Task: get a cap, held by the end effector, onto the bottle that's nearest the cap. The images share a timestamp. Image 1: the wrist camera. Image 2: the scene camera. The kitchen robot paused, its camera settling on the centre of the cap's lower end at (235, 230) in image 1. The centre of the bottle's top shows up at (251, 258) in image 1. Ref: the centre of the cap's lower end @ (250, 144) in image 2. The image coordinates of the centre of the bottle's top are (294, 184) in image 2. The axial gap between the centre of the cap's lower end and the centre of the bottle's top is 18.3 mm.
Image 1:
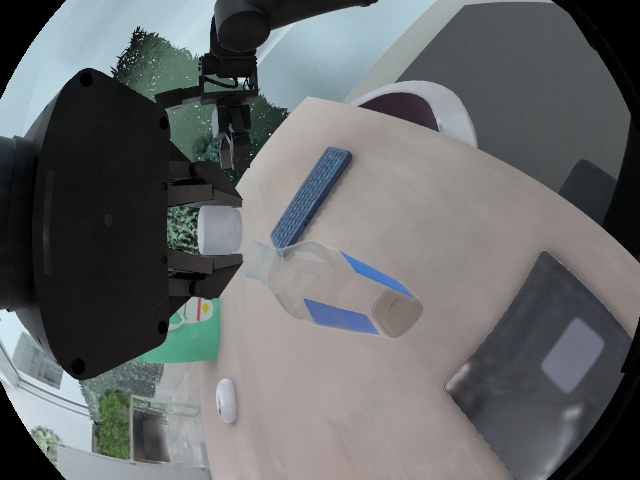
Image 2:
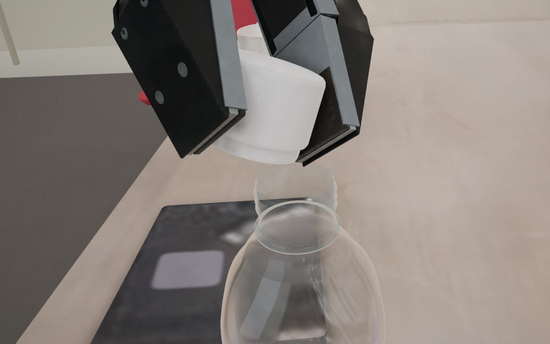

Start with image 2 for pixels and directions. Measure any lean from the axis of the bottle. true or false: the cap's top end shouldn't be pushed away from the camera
true
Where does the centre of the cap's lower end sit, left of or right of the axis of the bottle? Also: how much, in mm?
12.8 mm left
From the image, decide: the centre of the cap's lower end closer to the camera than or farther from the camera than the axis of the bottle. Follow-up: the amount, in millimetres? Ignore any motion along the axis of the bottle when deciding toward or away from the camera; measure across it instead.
5.5 mm closer
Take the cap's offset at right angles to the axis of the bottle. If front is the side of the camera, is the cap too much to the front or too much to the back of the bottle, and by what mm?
Too much to the front, 5.5 mm.
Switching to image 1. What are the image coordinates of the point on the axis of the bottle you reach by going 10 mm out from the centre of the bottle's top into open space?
(239, 253)
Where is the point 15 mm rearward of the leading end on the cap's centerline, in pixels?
(214, 230)
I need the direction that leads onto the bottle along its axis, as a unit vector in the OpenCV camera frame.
[0.73, 0.37, 0.58]
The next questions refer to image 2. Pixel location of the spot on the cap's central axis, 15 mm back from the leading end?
(264, 95)
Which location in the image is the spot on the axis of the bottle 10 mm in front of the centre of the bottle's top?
(293, 157)
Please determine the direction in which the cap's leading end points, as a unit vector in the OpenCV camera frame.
[-0.28, 0.90, 0.32]
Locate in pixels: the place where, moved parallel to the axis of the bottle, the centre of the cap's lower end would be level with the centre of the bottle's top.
(255, 196)
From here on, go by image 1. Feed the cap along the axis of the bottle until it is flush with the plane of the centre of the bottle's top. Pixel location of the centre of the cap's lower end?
(258, 240)
